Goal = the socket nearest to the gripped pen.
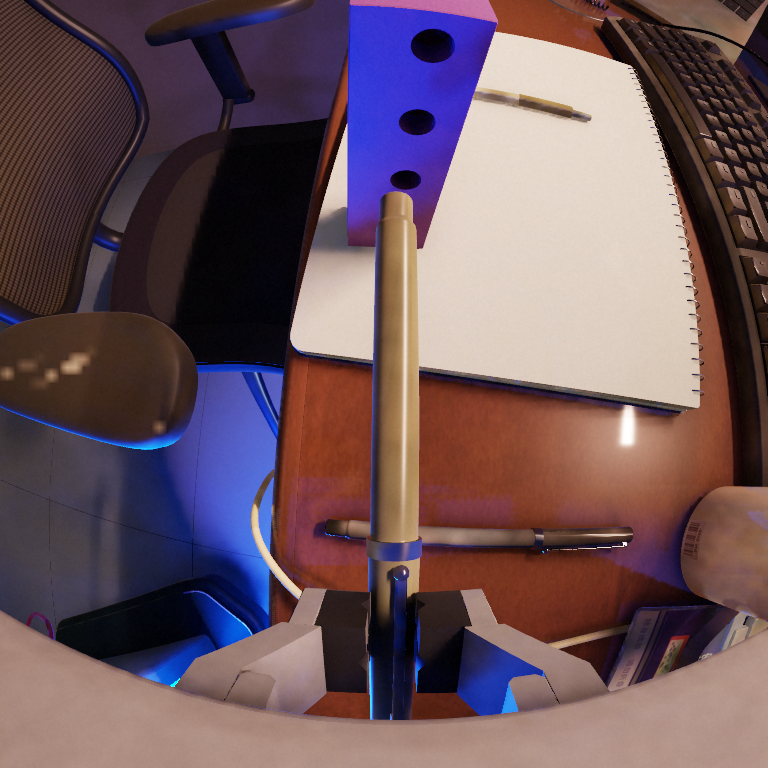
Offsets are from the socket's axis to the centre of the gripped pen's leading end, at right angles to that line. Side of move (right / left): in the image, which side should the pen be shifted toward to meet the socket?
Right
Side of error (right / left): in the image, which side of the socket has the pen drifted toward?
Left
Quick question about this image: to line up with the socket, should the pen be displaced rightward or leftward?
It should be displaced rightward.
